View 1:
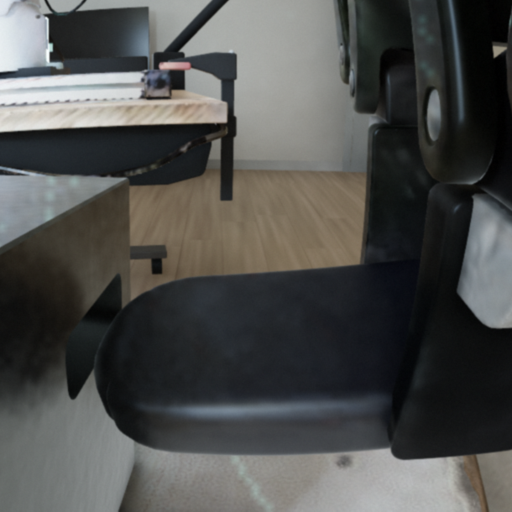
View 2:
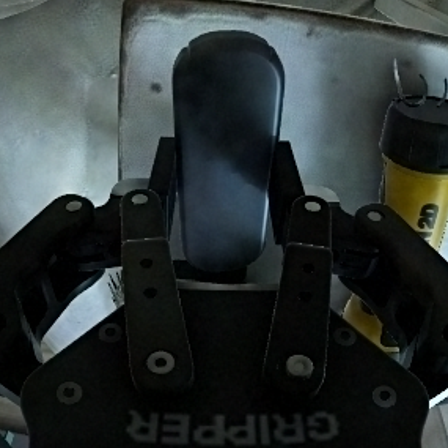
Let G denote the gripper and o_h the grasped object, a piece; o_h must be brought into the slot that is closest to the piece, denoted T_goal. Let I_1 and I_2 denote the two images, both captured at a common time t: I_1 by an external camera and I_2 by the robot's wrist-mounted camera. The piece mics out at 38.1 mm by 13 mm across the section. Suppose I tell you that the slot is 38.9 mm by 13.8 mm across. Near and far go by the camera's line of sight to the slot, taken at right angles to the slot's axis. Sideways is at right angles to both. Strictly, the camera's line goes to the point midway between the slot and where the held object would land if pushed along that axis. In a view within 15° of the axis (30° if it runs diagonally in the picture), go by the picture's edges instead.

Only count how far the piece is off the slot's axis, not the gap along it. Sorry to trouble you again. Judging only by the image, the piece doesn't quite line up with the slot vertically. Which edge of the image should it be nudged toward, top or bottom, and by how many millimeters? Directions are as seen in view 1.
Top, 4.9 mm
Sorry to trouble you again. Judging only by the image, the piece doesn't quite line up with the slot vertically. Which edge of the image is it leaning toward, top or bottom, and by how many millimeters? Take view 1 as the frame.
Bottom, 4.9 mm
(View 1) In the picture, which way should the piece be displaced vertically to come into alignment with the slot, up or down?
Up
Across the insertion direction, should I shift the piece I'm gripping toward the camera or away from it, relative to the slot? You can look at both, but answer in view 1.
I should shift it away from the camera.
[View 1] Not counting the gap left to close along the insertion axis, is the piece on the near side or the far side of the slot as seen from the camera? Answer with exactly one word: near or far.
near
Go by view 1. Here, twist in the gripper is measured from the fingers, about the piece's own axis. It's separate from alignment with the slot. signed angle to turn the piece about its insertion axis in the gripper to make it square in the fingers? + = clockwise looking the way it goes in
+7.0°
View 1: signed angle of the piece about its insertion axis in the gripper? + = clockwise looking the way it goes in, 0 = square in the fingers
-7.0°
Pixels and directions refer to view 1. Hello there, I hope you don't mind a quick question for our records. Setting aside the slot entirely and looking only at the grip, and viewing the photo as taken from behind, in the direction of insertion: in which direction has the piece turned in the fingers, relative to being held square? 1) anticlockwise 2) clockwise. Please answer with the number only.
1
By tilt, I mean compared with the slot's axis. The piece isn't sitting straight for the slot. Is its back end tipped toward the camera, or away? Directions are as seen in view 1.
Toward
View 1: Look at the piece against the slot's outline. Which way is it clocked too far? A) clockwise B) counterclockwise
B
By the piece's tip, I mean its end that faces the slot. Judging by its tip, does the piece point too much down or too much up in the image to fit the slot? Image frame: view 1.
down
